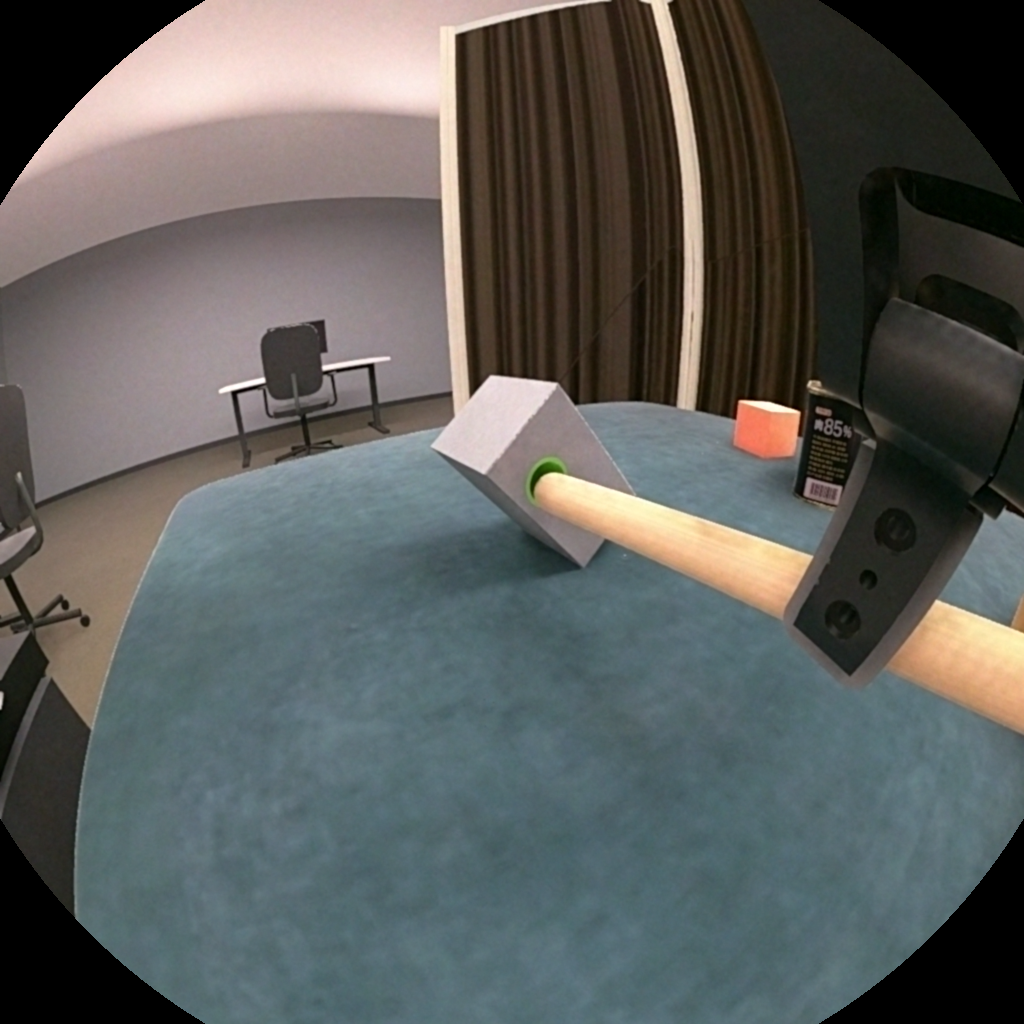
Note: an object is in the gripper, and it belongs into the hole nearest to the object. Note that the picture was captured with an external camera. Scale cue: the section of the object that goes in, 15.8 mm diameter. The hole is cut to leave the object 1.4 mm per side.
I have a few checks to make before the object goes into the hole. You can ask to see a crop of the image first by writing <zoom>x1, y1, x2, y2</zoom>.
<zoom>490, 400, 670, 580</zoom>
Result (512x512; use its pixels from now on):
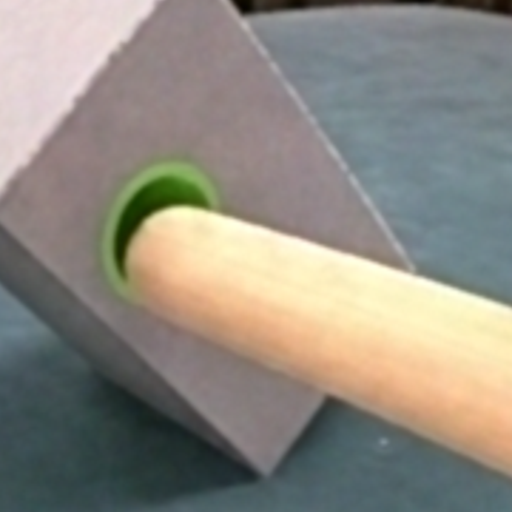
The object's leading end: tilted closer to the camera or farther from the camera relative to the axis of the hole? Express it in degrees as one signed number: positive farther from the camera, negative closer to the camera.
10
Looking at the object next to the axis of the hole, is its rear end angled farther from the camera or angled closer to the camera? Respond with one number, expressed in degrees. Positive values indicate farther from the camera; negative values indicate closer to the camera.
-10
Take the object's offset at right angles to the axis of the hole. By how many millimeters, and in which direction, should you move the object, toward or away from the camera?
4.3 mm away from the camera
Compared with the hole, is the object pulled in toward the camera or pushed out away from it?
Pulled in
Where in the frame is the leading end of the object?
[164, 257]
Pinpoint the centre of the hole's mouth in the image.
[164, 235]
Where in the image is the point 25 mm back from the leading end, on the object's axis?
[267, 294]
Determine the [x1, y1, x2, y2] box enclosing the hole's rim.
[113, 174, 211, 295]
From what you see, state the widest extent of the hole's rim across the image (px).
124
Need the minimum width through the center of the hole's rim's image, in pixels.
93
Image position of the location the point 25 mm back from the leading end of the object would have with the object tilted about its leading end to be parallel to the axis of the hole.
[285, 315]
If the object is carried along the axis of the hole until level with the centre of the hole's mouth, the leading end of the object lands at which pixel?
[136, 244]
